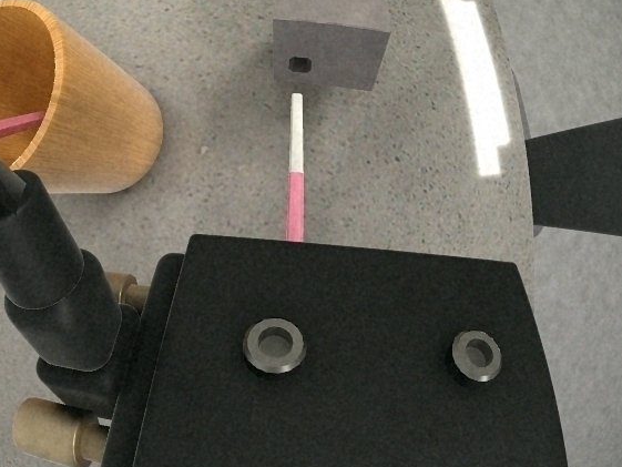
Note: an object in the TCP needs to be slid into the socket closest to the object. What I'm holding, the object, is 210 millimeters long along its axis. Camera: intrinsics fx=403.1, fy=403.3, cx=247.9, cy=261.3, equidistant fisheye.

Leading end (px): [296, 95]
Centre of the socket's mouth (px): [300, 65]
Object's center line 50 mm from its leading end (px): [295, 198]
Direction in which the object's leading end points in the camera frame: [0.06, -0.97, 0.24]
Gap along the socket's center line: 24.1 mm
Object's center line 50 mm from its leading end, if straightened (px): [287, 197]
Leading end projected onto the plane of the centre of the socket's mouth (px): [299, 57]
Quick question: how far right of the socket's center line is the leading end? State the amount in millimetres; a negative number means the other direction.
-0.4
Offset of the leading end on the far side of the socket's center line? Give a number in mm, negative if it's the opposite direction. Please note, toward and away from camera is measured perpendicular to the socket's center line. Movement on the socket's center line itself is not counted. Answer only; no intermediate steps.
-5.6
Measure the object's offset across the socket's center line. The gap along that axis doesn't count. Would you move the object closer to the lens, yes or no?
No
